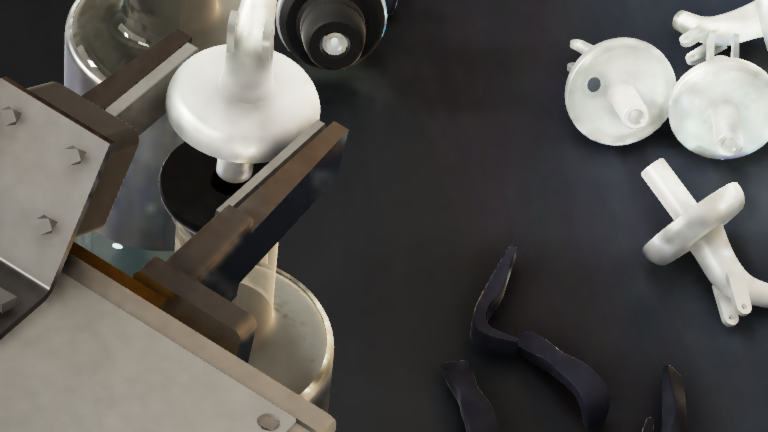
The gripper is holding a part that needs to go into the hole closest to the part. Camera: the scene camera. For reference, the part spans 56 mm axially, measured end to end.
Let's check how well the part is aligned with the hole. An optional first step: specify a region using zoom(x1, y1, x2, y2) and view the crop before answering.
zoom(150, 60, 310, 220)
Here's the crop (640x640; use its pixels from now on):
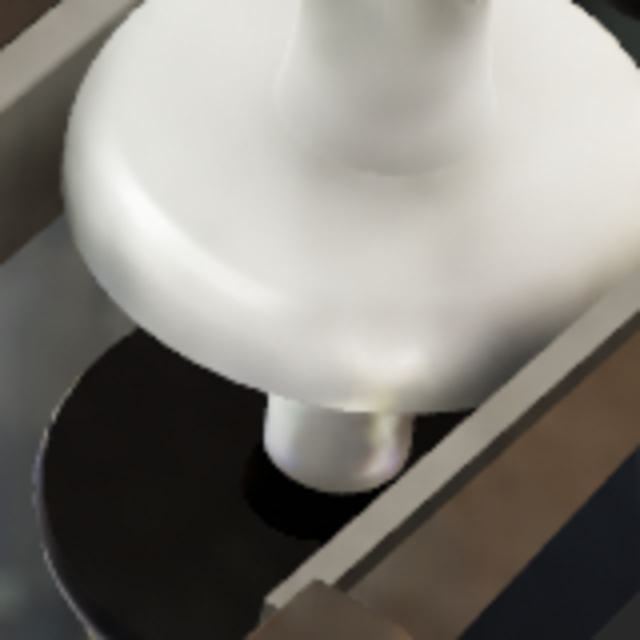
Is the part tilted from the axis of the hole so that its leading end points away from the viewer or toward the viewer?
toward
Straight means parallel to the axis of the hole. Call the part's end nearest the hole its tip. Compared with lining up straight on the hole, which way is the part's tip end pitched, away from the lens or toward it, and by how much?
Toward the lens, 3°
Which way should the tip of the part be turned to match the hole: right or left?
Right
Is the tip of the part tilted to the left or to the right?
The tip is tilted to the left.
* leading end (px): (335, 447)
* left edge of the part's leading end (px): (262, 440)
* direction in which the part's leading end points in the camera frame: [-0.13, 0.71, 0.69]
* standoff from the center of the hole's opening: 3.3 mm
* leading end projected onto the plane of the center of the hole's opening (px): (333, 487)
